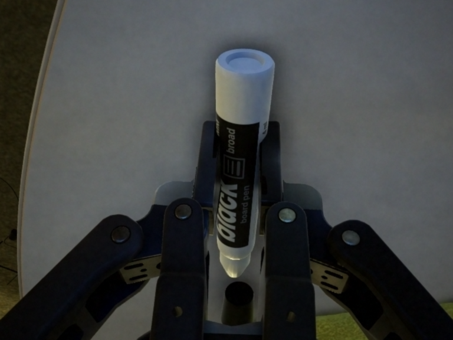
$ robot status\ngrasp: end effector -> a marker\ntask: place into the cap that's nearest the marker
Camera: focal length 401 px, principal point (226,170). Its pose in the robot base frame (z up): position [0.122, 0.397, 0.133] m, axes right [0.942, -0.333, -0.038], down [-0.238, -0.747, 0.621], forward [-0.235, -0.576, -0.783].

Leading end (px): (234,270)
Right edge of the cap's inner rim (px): (253,294)
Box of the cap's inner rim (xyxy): [225, 281, 253, 306]
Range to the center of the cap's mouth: 21.8 cm
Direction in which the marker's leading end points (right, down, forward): [-0.02, 0.76, 0.65]
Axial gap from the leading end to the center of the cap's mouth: 19.2 mm
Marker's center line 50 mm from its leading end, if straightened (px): (239,194)
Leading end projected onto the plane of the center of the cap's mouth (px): (232,293)

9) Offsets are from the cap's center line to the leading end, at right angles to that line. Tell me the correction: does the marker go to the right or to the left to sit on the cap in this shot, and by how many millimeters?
To the right, 3.4 millimeters

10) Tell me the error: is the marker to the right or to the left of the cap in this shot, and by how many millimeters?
To the left, 3.4 millimeters

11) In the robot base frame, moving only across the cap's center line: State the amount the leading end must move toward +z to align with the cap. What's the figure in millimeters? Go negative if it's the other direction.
-0.4

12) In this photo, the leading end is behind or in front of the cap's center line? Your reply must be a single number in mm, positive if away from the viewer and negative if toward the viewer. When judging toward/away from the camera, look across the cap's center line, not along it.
-0.5

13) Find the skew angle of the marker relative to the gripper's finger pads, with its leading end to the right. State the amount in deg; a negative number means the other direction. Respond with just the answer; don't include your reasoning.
0

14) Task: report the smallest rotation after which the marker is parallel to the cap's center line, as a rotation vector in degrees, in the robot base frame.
[-2, 1, -1]

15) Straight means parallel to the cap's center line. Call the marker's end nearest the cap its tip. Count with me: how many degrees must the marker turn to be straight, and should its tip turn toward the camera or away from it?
2 degrees, toward the camera.

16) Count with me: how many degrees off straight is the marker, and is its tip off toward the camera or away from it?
2 degrees, away from the camera.

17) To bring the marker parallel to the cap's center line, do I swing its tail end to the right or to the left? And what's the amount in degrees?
Right, 1 deg

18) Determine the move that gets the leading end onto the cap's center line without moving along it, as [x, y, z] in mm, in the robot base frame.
[3.2, -1.2, -0.4]

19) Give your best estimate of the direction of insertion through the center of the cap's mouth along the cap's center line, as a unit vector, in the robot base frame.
[-0.36, -0.93, 0.00]
